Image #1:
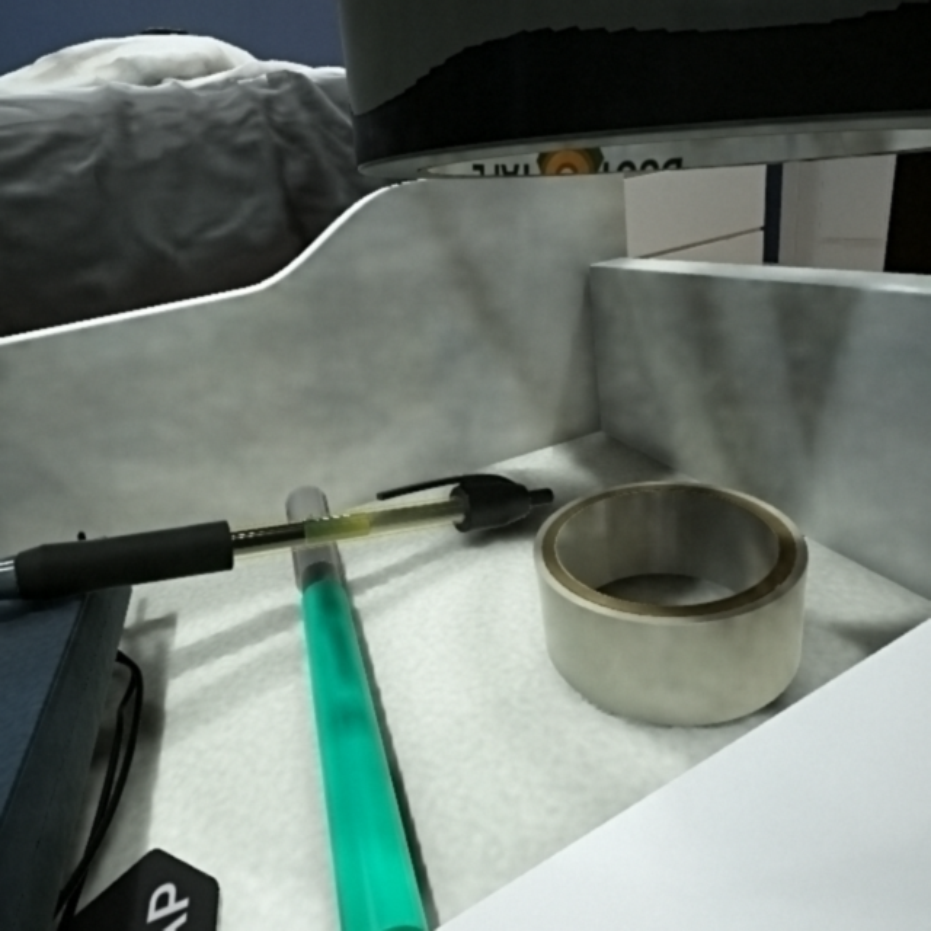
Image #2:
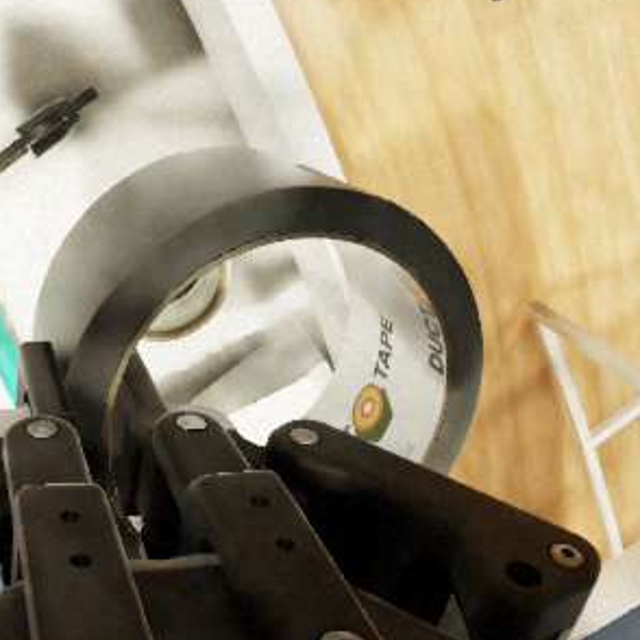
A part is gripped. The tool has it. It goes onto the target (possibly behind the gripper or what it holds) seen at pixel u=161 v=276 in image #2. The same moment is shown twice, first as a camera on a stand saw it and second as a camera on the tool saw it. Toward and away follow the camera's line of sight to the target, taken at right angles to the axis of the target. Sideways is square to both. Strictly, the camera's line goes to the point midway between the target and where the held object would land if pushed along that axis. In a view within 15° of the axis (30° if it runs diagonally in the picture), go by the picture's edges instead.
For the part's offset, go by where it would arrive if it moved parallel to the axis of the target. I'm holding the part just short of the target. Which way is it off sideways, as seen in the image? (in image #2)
Right.
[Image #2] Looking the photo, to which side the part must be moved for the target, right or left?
Left
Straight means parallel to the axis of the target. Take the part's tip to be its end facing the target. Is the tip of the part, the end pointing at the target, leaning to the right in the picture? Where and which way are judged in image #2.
No
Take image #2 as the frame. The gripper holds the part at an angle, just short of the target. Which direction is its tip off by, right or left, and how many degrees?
Left, 6 degrees
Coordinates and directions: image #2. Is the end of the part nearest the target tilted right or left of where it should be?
left
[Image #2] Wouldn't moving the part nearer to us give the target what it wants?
No
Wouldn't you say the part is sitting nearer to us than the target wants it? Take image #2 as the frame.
Yes
